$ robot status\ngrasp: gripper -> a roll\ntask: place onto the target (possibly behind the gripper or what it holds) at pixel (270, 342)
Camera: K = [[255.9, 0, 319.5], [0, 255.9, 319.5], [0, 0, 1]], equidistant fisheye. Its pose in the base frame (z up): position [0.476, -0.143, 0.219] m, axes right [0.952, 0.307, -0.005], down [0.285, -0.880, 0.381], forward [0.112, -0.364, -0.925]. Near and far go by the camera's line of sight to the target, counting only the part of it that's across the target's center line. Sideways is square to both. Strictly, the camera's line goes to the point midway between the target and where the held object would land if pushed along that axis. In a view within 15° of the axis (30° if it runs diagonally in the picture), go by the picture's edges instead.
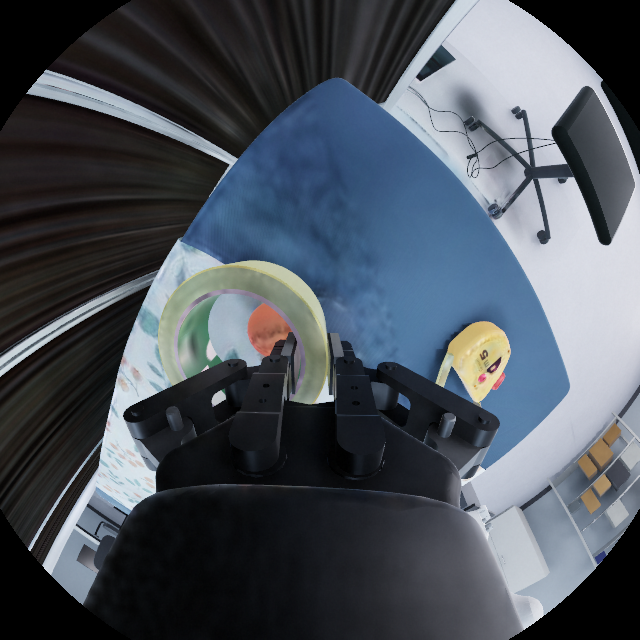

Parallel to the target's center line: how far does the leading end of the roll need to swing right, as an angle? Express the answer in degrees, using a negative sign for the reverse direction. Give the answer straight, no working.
-3
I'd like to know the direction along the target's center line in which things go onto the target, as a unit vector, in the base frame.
[0.00, 0.00, -1.00]
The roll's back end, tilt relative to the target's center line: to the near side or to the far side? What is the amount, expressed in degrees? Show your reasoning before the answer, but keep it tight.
Leading end at (254, 332)
30 mm back along its center line: (243, 348)
If it were straight, that would be at (243, 353)
The difference has a component of 4.2 px to the near side
At about 1.33 px/mm, that's 4.2 / 1.33 = 3.2 mm
Its back end leans asin(3.2 / 30) = 6° that way, so its leading end points to the far side
Final answer: 6° to the near side
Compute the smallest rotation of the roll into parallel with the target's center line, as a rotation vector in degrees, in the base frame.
[6, 2, 0]
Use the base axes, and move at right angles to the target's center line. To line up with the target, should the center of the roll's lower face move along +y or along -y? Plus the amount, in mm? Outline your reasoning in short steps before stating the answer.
Move right ≈ 13.9 mm, along [0.99, -0.17, 0.00]
Move to the far side ≈ 6.0 mm, along [-0.17, -0.99, 0.00]
y: 13.9 × -0.17 + 6.0 × -0.99 = -8.3 mm
Final answer: 8.3 mm -y
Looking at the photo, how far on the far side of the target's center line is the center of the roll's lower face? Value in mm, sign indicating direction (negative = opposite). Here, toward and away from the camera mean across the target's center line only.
-6.0
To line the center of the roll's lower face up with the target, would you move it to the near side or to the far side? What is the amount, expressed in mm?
6.0 mm to the far side
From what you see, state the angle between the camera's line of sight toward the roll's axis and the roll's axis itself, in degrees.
24
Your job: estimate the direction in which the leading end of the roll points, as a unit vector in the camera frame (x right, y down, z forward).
[0.00, -0.27, 0.96]
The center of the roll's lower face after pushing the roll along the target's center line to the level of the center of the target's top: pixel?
(257, 328)
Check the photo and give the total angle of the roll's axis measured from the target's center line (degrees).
7
